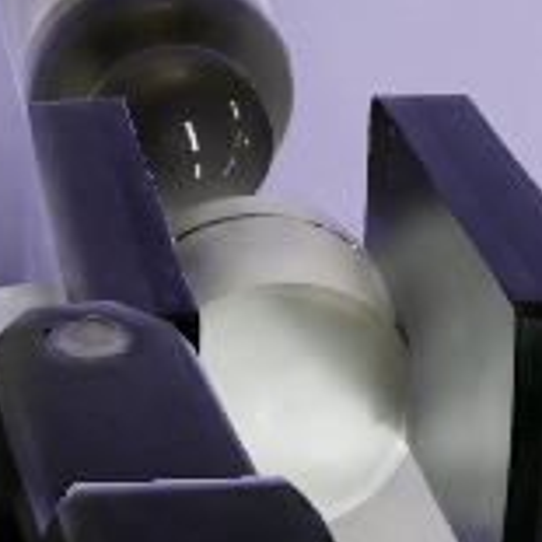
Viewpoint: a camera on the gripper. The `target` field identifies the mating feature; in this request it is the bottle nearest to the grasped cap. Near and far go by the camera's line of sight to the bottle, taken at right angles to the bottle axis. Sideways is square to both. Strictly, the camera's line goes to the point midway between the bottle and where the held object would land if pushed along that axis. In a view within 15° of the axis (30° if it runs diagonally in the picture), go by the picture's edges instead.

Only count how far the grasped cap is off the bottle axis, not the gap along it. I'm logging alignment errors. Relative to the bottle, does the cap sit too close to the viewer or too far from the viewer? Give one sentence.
It sits too far from the viewer.
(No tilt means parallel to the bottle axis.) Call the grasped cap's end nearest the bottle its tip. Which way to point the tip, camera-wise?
Toward the camera.
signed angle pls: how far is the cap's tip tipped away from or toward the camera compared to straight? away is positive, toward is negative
+4°
